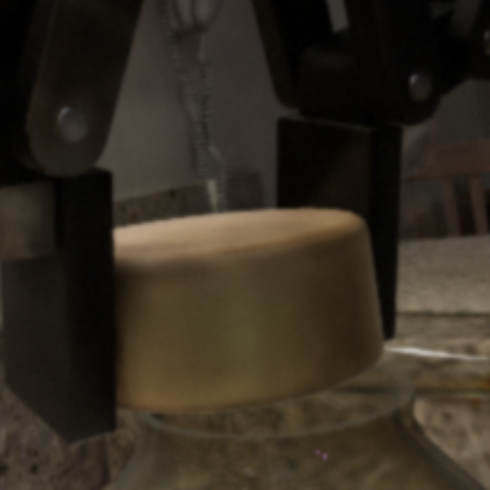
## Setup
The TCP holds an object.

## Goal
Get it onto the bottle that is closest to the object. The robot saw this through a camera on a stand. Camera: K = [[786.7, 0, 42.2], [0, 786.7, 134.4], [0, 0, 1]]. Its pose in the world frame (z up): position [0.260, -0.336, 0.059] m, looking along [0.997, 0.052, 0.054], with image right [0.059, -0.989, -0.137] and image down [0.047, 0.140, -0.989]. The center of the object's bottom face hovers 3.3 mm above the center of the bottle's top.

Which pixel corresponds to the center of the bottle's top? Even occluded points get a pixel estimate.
[266, 389]
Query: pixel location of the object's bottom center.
[216, 362]
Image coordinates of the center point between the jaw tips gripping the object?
[207, 382]
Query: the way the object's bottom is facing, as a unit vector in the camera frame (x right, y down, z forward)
[0.13, 0.99, -0.03]
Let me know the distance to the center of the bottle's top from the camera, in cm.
12.9 cm
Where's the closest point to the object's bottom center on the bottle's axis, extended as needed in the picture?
[263, 367]
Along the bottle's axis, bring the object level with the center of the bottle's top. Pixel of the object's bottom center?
[219, 383]
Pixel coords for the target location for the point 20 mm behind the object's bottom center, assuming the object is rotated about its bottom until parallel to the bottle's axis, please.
[198, 237]
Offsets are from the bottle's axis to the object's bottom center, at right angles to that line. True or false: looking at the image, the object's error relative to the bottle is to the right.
False
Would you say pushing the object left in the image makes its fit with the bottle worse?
Yes
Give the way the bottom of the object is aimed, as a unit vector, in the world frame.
[0.03, 0.01, -1.00]
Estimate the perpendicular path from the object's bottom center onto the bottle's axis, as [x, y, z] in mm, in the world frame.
[-6.3, -6.0, 0.0]
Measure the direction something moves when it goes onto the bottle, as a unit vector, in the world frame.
[0.00, 0.00, -1.00]
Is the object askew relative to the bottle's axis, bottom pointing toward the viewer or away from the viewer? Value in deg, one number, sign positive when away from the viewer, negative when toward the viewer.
1.5
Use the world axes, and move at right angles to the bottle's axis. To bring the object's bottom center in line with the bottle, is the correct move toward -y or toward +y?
-y
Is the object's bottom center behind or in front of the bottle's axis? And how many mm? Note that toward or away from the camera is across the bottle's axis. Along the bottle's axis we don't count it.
Behind, 5.3 mm
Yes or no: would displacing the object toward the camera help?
Yes
